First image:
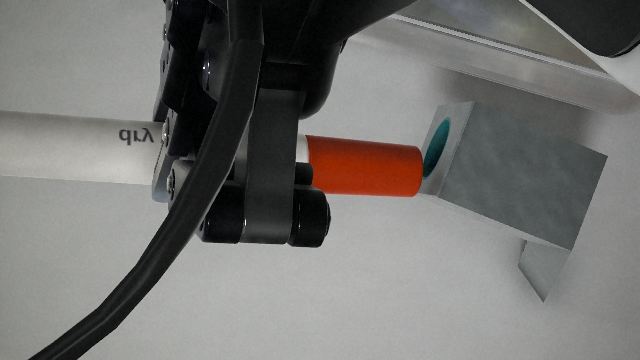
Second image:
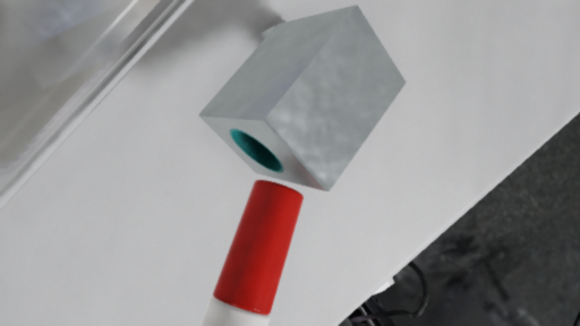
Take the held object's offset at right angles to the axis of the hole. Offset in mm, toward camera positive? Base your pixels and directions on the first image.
8.9 mm

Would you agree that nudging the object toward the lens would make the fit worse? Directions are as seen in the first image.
Yes

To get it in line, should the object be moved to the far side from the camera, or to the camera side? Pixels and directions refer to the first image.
To the far side from the camera, 8.9 mm.

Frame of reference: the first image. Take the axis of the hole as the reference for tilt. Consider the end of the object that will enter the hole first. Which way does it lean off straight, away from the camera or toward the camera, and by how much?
Away from the camera, 8°

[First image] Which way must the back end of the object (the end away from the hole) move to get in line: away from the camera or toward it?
Away from the camera

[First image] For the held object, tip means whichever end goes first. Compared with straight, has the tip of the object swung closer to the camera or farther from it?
farther

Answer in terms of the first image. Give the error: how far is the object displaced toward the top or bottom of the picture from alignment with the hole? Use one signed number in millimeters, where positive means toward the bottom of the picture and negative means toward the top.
+8.7 mm

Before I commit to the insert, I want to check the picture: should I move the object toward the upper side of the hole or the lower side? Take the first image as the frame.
Move it toward the upper side in the picture.

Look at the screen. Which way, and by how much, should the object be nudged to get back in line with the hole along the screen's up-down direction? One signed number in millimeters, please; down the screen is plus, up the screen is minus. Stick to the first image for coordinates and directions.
-8.7 mm

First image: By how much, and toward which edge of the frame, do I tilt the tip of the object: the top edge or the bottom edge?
17° toward the bottom edge

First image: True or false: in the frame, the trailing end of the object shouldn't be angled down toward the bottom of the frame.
True

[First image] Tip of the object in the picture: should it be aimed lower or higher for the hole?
lower
